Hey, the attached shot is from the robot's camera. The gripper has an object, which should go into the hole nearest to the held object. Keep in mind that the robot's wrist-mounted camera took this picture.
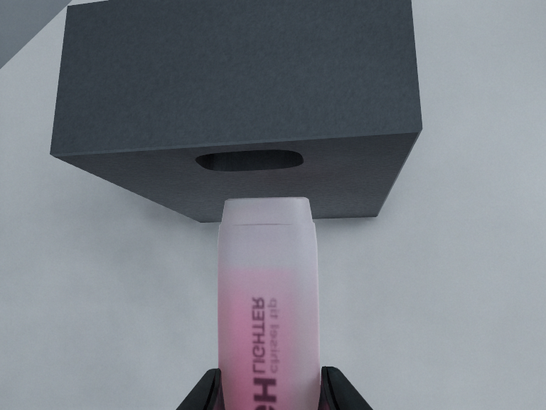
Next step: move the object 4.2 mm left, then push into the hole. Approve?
No. Tilt the object's rear end 11° towards the camera, pivoting on its leading end. Then make that move, and guide it straight in.
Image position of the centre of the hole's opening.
x=249, y=161
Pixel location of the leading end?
x=266, y=197
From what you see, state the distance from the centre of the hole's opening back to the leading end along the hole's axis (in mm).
9.2
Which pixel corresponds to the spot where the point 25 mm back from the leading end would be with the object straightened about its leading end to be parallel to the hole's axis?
x=267, y=303
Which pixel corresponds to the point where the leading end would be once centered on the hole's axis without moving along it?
x=249, y=197
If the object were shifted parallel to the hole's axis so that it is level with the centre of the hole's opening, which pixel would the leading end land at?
x=266, y=161
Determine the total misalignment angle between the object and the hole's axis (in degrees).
11
